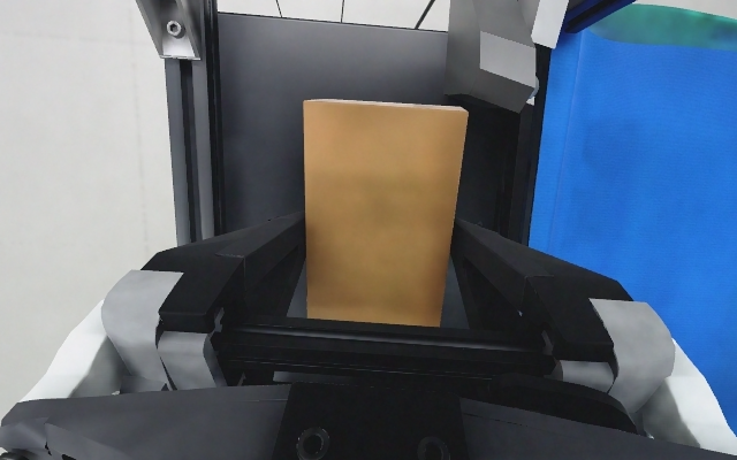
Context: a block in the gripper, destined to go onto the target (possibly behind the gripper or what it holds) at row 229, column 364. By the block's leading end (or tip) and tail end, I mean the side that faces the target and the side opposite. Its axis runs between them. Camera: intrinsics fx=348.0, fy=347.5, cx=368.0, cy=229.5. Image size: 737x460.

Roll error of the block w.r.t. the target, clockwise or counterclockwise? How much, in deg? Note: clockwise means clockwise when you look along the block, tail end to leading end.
Clockwise, 1°

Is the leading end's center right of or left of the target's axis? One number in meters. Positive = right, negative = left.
0.007

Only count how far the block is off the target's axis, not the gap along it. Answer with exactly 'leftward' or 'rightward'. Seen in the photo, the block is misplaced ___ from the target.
rightward

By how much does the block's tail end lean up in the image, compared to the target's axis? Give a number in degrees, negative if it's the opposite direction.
-9

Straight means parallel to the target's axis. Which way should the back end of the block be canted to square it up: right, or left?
It should be canted right.

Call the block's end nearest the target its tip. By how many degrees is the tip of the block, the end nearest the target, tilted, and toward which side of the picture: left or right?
7° to the right

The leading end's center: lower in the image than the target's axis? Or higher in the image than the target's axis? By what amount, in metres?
Higher, 0.014 m

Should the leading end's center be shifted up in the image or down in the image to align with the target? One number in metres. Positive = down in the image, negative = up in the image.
0.014
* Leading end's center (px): (383, 213)
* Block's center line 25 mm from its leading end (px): (383, 231)
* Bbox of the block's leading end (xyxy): [321, 98, 461, 307]
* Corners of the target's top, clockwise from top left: (217, 10), (515, 32), (476, 395), (233, 399)
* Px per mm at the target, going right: 1.7
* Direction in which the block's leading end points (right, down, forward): [0.05, -0.35, 0.94]

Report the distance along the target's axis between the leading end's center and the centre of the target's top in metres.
Can't tell exactly from nearly end-on: roughly 0.018 to 0.040 m. A look from the side would help.
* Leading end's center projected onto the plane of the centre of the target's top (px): (376, 205)
